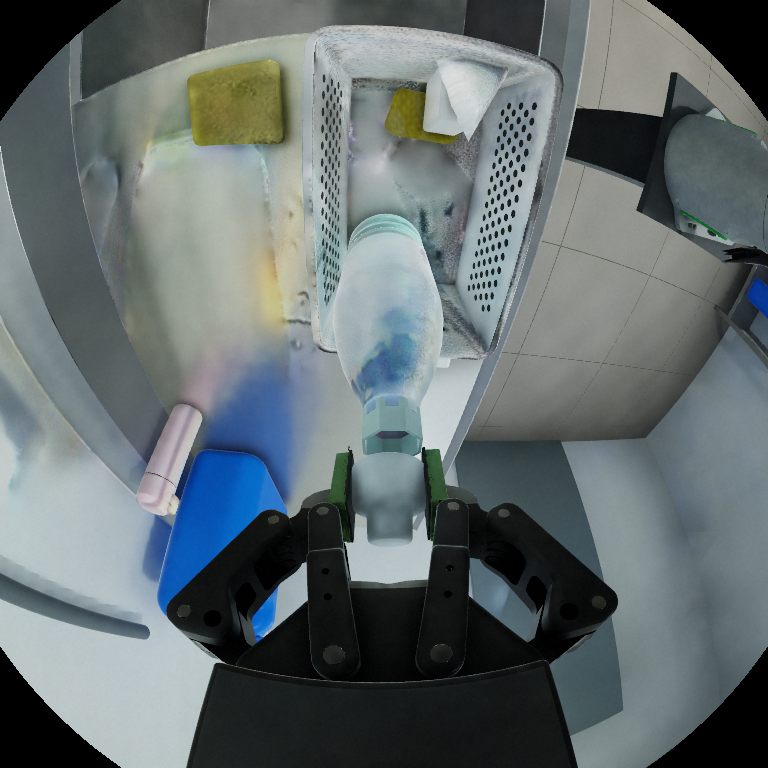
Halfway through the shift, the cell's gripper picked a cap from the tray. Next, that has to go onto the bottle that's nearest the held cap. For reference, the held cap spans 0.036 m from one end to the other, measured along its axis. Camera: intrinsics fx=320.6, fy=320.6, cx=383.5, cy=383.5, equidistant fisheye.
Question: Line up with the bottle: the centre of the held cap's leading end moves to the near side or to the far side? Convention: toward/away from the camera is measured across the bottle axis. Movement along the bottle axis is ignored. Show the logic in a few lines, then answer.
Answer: Leading end at (388, 469), bottle at (392, 446)
Gap along the axis ≈ 6.4 mm
Pushed straight on, it lands at (388, 457)
Its miss has a component of 10.8 px to the far side
Scale that way ≈ 1.15 px/mm
Offset = 10.8 / 1.15 = 9.4 mm
=> near side
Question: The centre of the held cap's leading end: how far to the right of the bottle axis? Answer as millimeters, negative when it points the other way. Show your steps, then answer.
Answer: Leading end at (388, 469), bottle at (392, 446)
Gap along the axis ≈ 6.4 mm
Pushed straight on, it lands at (388, 457)
Its miss has a component of 4.2 px left
Scale that way ≈ 2.13 px/mm
Offset = 4.2 / 2.13 = 2.0 mm
=> -2.0
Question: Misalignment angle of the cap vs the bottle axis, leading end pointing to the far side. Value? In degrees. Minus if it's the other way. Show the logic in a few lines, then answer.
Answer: If it were straight, the cap would be seen about 60° from end-on
It's seen about 63° from end-on
Its tail end leans 63 - 60 = 3° to the far side, so its leading end points to the near side
=> -3
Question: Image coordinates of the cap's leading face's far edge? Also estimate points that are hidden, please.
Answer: (389, 484)
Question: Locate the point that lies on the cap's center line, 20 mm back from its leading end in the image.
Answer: (389, 508)
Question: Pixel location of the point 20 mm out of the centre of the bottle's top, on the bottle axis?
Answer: (393, 485)
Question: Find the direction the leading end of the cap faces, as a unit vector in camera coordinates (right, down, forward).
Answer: [-0.01, -0.74, 0.67]
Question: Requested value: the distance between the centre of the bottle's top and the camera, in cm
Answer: 14.8 cm
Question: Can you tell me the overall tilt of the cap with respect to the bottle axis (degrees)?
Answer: 3°
